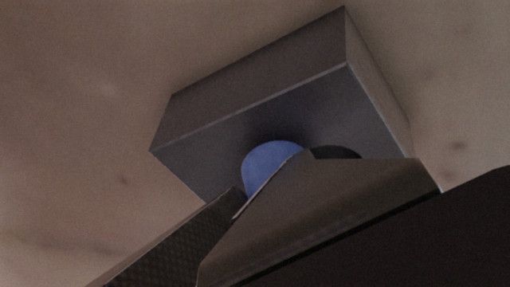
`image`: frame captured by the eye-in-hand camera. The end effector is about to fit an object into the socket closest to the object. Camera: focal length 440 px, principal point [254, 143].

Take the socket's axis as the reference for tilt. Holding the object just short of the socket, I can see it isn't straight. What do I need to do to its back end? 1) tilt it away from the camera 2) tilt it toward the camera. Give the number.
1
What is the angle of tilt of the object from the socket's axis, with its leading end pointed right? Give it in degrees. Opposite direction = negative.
-13.1
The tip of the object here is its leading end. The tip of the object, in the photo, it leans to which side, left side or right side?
left
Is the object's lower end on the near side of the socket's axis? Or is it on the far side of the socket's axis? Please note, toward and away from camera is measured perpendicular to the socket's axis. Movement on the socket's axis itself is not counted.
Near side
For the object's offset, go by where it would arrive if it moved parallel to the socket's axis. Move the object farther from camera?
Yes
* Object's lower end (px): [276, 168]
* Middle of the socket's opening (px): [330, 170]
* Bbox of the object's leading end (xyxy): [241, 139, 310, 193]
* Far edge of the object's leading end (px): [276, 193]
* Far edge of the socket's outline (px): [327, 193]
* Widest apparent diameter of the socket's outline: 73 px
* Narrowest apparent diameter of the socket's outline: 48 px
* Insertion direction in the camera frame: [0.13, -0.70, 0.71]
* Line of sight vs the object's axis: 41.0°
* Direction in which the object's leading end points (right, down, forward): [-0.10, -0.60, 0.79]
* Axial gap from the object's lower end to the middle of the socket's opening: 4.7 mm
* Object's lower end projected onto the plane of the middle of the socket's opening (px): [277, 156]
